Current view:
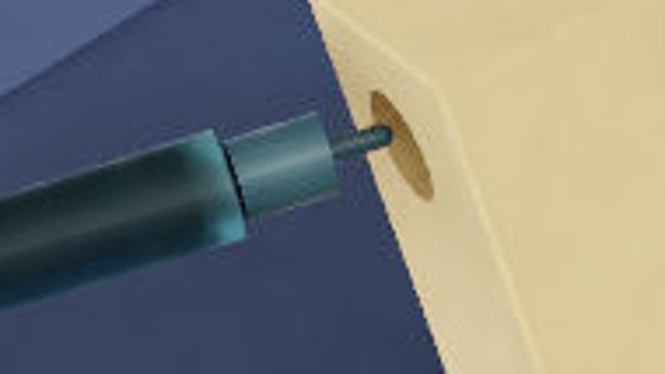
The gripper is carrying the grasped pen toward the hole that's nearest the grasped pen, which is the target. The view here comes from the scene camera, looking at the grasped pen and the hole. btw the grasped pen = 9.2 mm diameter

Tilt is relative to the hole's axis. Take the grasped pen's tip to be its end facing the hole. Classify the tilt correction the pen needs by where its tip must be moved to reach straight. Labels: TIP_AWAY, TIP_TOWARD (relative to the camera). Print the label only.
TIP_AWAY
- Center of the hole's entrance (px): (401, 146)
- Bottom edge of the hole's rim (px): (431, 202)
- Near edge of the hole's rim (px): (415, 138)
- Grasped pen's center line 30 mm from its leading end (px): (36, 243)

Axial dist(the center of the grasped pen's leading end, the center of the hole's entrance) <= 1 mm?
Yes
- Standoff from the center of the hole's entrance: 0.4 mm
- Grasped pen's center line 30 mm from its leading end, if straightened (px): (68, 301)
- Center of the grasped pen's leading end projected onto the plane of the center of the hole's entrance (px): (397, 129)
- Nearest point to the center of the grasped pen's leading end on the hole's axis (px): (397, 148)
